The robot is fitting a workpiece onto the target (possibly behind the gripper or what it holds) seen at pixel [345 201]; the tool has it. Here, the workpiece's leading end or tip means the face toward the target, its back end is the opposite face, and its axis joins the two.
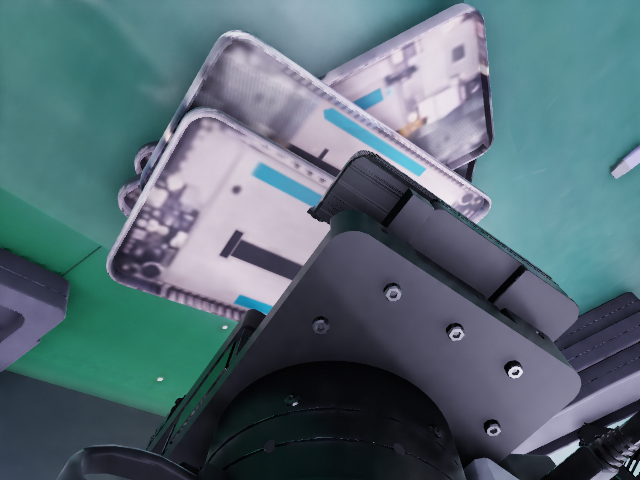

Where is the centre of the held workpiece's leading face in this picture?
x=325, y=266

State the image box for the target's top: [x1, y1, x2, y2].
[131, 23, 498, 293]

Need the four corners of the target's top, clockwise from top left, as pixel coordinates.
x=231, y=23, x=498, y=204, x=403, y=293, x=131, y=198

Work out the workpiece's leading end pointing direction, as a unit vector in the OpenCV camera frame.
[-0.26, -0.54, 0.80]

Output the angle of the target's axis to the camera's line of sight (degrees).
43

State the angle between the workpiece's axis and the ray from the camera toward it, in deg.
40

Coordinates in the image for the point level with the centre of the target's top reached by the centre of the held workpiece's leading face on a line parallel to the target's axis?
x=312, y=235

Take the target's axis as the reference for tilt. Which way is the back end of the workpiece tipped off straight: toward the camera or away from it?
The back end is tipped toward the camera.

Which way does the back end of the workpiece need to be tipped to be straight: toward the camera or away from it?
The back end needs to be tipped away from the camera.

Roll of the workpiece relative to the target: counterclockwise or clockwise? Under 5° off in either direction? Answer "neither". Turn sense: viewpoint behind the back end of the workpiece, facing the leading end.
neither

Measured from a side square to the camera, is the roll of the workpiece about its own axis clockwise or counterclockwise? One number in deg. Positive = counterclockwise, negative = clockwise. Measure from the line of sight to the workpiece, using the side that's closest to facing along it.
34

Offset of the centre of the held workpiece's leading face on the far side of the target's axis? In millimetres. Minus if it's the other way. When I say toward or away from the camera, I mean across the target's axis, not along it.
10

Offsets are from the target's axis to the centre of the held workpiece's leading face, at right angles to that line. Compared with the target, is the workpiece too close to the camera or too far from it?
Too far
